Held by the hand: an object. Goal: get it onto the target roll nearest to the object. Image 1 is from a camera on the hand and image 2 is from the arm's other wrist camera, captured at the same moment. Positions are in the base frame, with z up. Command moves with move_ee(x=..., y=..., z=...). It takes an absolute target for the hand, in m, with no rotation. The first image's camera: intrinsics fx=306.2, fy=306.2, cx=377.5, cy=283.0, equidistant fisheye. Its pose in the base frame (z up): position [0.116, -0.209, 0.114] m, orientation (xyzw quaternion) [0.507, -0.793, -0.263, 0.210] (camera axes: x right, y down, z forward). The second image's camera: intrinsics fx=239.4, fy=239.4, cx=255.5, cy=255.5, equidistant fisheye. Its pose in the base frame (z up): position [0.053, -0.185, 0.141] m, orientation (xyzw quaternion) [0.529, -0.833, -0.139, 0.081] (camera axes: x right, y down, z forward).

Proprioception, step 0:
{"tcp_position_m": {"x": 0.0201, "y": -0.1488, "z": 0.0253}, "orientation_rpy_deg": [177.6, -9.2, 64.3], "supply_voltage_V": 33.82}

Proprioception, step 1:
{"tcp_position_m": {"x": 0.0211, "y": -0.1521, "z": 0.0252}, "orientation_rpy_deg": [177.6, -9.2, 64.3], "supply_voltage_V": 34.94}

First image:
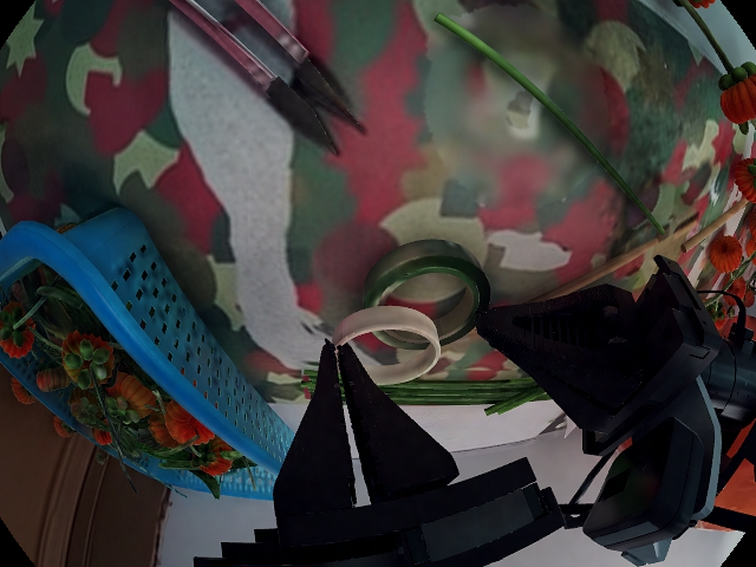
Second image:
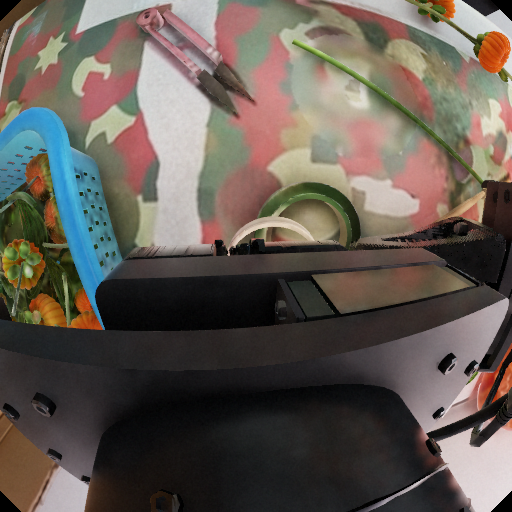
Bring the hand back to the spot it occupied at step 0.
move_ee(x=0.0201, y=-0.1488, z=0.0253)
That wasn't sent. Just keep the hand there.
move_ee(x=0.0211, y=-0.1521, z=0.0252)
